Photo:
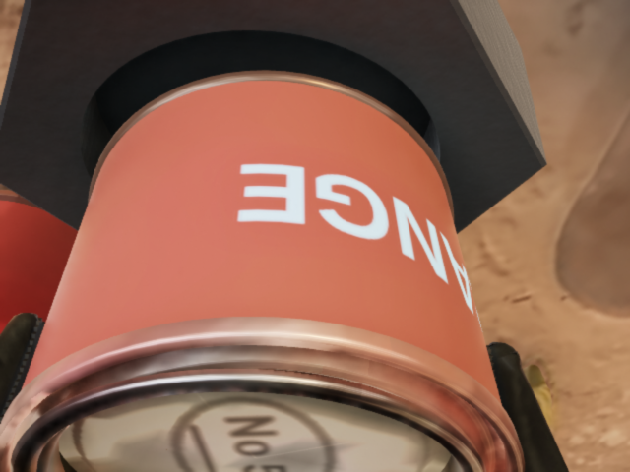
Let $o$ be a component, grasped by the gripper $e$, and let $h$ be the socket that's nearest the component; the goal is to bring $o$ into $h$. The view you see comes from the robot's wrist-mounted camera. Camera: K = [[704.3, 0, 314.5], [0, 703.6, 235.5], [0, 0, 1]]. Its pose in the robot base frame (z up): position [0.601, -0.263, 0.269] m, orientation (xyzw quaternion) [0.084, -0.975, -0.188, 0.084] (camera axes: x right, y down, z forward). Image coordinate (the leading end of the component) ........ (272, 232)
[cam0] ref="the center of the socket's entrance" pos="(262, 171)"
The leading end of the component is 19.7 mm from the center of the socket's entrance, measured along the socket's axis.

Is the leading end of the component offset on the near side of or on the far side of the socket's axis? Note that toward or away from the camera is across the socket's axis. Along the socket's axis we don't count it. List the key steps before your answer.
Leading end at (272, 232), socket at (262, 171)
Gap along the axis ≈ 19.7 mm
Pushed straight in, it lands at (275, 163)
Its miss has a component of 8.3 px to the near side
Scale that way ≈ 2.61 px/mm
Offset = 8.3 / 2.61 = 3.2 mm
Final answer: Near side
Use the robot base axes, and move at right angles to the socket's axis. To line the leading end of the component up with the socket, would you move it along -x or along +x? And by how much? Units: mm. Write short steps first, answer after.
Move right ≈ -3.0 mm, along [-0.99, -0.12, 0.09]
Move to the far side ≈ 3.2 mm, along [-0.15, 0.81, -0.57]
x: -3.0 × -0.99 + 3.2 × -0.15 = 2.5 mm
Final answer: +x, 2.5 mm
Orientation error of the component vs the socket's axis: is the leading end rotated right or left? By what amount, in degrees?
Right, 1°
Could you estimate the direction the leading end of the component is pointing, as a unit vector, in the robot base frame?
[-0.06, -0.34, -0.94]
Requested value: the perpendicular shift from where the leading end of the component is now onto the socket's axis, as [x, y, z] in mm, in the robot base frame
[2.5, 3.0, -2.1]
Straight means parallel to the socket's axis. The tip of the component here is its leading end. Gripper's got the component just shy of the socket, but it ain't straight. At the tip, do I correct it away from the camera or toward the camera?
Toward
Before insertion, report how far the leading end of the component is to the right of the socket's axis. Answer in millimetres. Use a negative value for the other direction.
3.0
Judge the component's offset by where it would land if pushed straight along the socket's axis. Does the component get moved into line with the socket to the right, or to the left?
left
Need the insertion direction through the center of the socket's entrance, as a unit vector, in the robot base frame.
[0.00, -0.58, -0.82]
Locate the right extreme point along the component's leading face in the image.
(451, 243)
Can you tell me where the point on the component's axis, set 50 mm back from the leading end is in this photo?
(260, 427)
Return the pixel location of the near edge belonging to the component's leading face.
(283, 69)
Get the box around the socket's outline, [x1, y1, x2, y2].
[79, 30, 439, 262]
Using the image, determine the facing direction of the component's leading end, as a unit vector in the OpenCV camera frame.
[0.00, -0.66, 0.75]
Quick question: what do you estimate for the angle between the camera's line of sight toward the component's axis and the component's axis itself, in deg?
41°
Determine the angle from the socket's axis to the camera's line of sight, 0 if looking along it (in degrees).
52°
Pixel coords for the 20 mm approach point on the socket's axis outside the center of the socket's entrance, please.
(258, 241)
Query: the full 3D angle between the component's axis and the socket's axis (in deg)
15°
